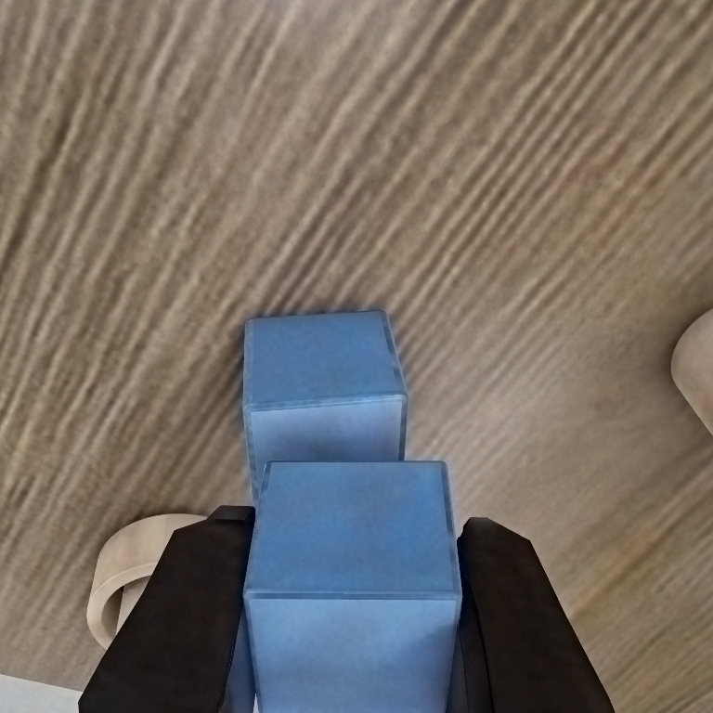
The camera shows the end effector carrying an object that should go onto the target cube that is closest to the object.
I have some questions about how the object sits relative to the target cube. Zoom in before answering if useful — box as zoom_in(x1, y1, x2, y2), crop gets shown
zoom_in(210, 313, 610, 713)
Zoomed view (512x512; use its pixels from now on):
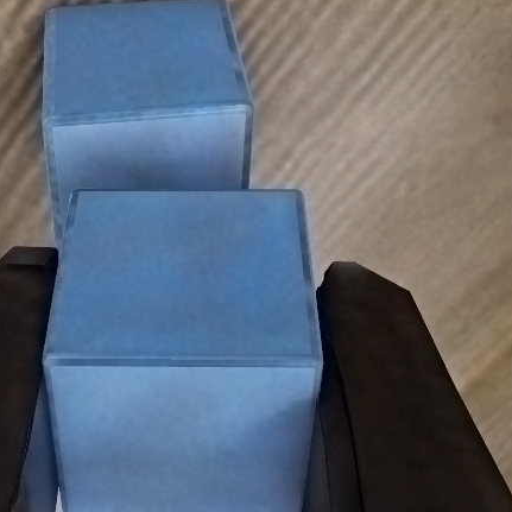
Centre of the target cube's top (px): (151, 195)
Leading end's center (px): (187, 269)
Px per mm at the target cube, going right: 7.0
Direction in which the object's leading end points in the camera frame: [0.02, -0.57, 0.82]
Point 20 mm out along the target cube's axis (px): (162, 304)
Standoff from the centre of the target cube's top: 13 mm
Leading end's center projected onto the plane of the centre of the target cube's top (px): (178, 203)
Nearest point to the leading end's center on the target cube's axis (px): (158, 261)
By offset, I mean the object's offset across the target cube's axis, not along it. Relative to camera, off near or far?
Far
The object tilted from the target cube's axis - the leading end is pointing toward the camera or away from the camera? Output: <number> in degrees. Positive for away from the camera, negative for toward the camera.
1
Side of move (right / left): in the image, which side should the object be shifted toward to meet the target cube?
Left
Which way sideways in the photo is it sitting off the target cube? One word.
right
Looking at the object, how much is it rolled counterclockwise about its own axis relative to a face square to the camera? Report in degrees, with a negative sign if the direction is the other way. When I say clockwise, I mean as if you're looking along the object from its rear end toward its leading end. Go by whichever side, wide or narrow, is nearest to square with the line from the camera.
1
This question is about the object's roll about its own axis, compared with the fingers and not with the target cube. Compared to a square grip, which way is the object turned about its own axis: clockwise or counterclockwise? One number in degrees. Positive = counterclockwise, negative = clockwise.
1
